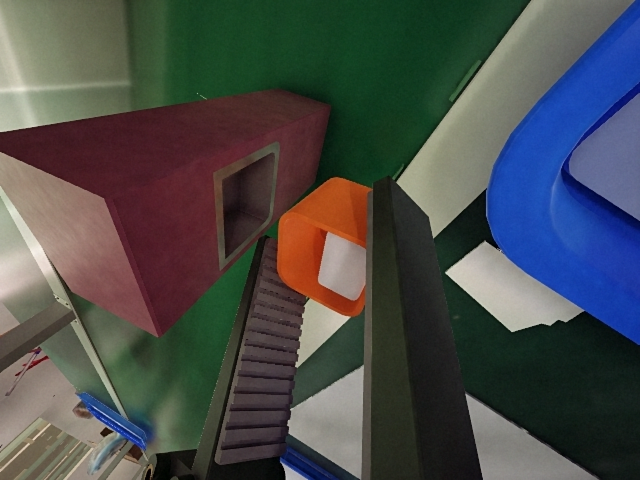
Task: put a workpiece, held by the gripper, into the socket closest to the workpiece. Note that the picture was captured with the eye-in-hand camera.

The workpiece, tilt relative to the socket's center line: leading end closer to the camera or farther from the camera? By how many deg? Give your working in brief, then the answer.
If it were straight, the workpiece would be seen about 77° from end-on
It's seen about 69° from end-on
Its back end leans 77 - 69 = 8° closer to the camera, so its leading end points farther from the camera
Answer: 8 deg farther

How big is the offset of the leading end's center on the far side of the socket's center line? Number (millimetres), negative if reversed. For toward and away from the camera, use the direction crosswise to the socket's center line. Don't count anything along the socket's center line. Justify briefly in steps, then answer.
Leading end at (302, 224), socket at (251, 203)
Gap along the axis ≈ 22.4 mm
Pushed straight in, it lands at (250, 203)
Its miss has a component of 0.3 px closer to the camera
Scale that way ≈ 1.17 px/mm
Offset = 0.3 / 1.17 = 0.3 mm
Answer: -0.3

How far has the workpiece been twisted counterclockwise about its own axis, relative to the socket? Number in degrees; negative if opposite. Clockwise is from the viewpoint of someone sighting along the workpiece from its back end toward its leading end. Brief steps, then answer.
Across its leading end, its midline runs from (299, 251) to (306, 192)
Matched to the socket, that would run from (299, 251) to (307, 191)
So it's rolled about 2° counterclockwise
Answer: 2
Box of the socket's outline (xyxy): [221, 150, 275, 259]
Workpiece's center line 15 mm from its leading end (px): (338, 240)
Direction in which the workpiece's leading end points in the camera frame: [-0.87, -0.39, 0.28]
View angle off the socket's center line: 64 deg
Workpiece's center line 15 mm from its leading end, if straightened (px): (339, 239)
